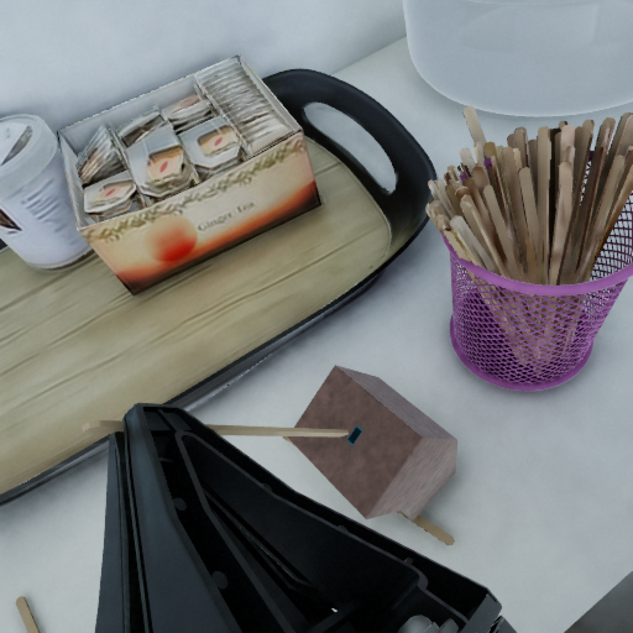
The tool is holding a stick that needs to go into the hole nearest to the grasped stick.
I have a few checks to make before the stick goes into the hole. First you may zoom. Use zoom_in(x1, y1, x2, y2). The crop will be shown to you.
zoom_in(280, 370, 410, 500)
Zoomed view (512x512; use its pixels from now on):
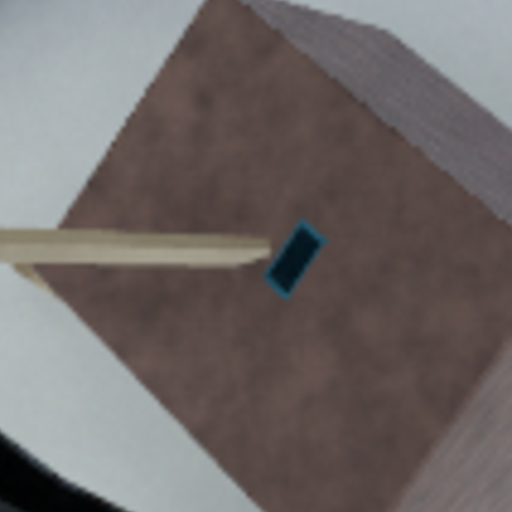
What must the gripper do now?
Turn the stick 34° anticlockwise, as seen from its back end. Then guide it straight in.
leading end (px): [256, 251]
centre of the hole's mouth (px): [294, 259]
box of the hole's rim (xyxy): [267, 225, 321, 293]
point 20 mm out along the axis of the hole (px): [195, 254]
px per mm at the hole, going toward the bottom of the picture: 10.0
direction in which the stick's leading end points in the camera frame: [0.53, 0.21, 0.82]
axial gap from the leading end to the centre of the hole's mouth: 8.7 mm
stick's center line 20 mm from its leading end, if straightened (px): [150, 246]
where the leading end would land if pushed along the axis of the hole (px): [297, 254]
